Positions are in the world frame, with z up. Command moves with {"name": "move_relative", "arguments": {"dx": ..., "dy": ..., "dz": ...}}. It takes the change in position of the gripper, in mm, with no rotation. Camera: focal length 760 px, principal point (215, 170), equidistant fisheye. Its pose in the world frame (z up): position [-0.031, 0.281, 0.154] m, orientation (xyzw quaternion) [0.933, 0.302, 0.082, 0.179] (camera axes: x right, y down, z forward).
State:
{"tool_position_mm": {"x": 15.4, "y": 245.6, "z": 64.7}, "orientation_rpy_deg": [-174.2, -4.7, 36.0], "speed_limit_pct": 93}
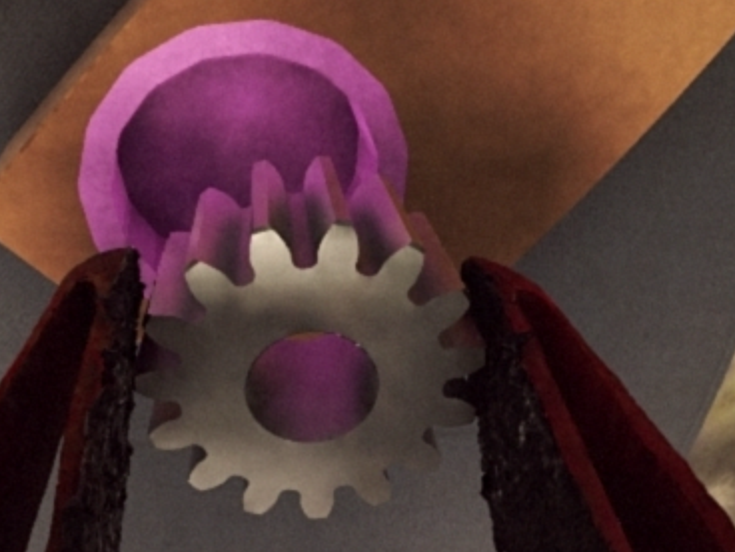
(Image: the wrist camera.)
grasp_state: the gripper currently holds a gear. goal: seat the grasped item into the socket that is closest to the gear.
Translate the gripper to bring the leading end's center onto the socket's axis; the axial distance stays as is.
{"name": "move_relative", "arguments": {"dx": -9.1, "dy": 1.8, "dz": 0.0}}
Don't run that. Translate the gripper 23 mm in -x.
{"name": "move_relative", "arguments": {"dx": -23.0, "dy": 0.0, "dz": 0.0}}
